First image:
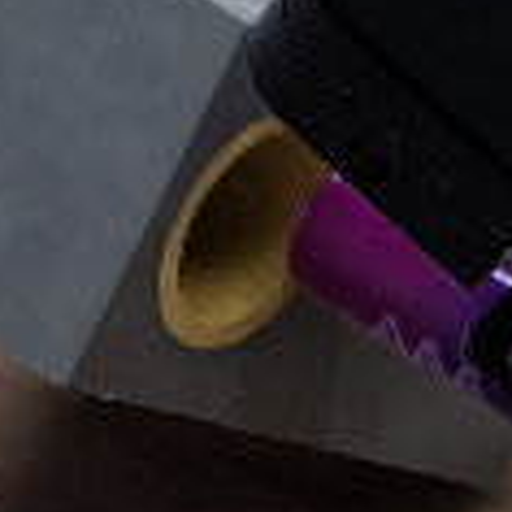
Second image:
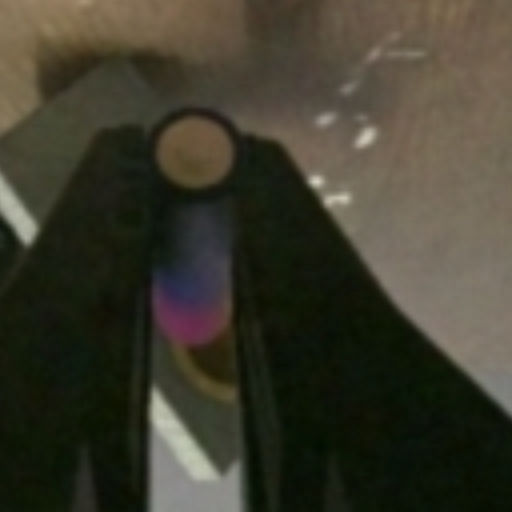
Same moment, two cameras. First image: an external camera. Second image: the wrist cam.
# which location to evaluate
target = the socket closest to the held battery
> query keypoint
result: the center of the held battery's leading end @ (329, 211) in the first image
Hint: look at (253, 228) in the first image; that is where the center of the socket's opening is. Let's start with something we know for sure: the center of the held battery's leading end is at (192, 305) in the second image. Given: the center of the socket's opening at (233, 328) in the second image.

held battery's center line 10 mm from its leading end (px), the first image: (455, 290)
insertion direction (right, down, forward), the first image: [-0.68, -0.46, 0.57]
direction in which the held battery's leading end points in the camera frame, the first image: [-0.76, -0.51, 0.40]
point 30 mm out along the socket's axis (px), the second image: (272, 286)
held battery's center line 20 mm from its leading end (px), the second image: (193, 246)
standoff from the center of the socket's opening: 0.9 mm
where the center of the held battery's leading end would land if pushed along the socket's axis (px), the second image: (191, 306)
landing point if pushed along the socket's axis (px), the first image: (318, 204)

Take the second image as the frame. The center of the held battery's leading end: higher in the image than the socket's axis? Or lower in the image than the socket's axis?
higher

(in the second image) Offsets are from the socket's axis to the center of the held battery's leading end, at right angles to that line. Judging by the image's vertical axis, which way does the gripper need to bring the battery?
Down

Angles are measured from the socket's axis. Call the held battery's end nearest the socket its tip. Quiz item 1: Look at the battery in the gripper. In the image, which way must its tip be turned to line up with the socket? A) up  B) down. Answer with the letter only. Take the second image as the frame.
A

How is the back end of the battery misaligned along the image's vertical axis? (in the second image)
Tilted up

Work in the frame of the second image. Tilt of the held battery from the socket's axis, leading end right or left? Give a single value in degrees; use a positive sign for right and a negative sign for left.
4.9

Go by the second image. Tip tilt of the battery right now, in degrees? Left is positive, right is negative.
-4.9°

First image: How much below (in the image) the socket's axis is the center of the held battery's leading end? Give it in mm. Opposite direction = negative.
-3.4

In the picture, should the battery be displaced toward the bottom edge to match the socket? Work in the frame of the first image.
Yes

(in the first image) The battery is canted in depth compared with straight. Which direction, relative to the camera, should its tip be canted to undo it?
Away from the camera
